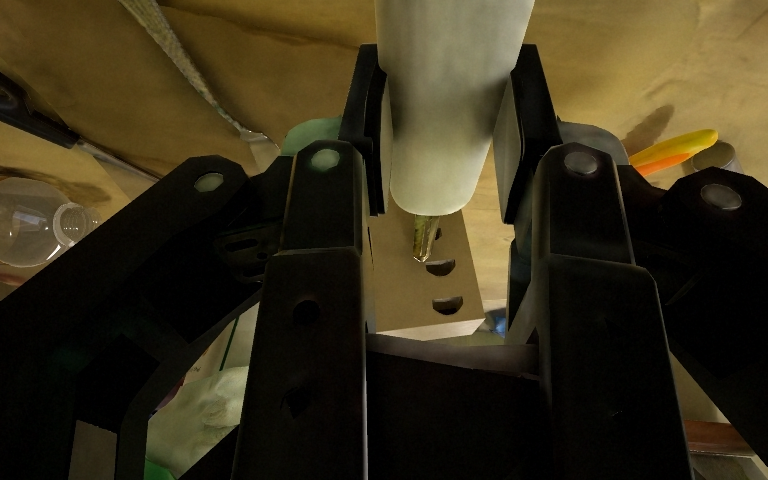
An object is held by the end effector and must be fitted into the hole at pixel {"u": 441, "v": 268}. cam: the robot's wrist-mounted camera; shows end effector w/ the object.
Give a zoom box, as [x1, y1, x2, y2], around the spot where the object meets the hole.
[360, 200, 480, 320]
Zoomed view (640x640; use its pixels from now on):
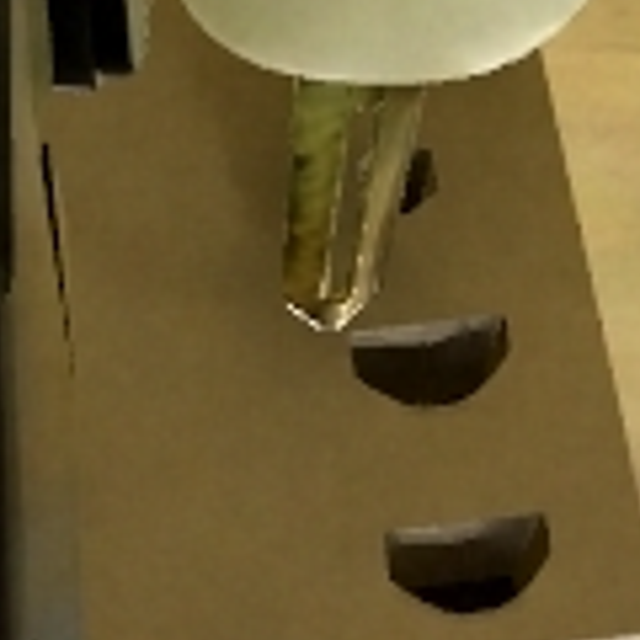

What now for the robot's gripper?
Move the object 10.3 mm to the right. Then slide it straight in.

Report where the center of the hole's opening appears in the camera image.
(433, 364)

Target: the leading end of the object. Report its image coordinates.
(331, 326)

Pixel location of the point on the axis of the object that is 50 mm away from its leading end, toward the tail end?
(360, 99)

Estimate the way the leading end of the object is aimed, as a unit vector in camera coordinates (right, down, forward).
[0.04, 0.39, 0.92]

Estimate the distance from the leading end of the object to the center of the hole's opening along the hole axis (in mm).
1.4 mm

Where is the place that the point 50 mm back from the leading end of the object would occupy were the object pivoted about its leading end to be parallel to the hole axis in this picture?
(361, 100)

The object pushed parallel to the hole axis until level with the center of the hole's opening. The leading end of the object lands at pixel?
(330, 331)
